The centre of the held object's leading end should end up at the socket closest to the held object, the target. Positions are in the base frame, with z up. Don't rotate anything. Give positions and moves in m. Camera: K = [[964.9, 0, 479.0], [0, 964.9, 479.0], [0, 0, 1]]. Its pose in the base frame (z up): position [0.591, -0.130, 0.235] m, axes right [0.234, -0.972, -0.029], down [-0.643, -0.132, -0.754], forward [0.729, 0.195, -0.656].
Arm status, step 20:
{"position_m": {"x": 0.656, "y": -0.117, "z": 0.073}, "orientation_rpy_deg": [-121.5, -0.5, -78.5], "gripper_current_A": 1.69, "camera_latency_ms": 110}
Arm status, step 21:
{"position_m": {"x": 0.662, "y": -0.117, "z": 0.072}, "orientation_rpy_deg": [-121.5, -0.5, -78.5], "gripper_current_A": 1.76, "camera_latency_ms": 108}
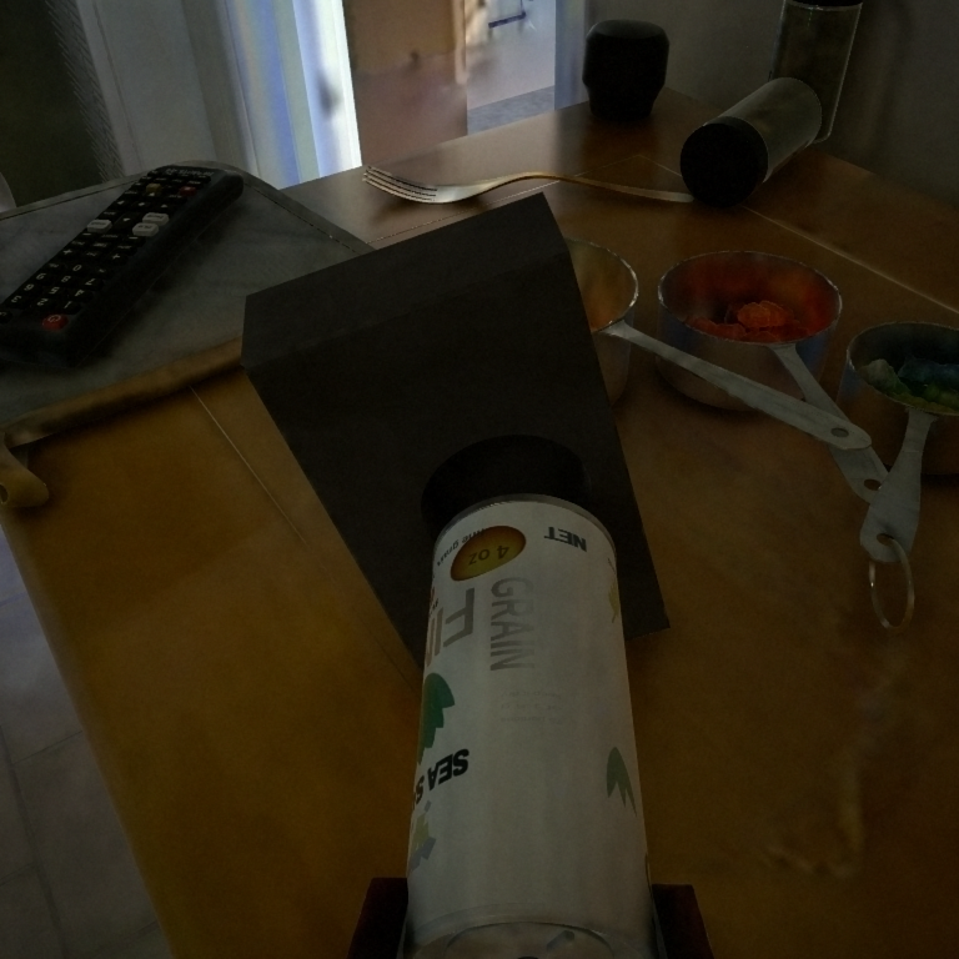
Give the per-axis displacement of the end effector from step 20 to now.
{"x": 0.006, "y": 0.000, "z": -0.001}
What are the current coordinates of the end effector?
{"x": 0.662, "y": -0.117, "z": 0.072}
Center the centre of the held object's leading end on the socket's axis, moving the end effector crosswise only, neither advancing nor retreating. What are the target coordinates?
{"x": 0.662, "y": -0.117, "z": 0.070}
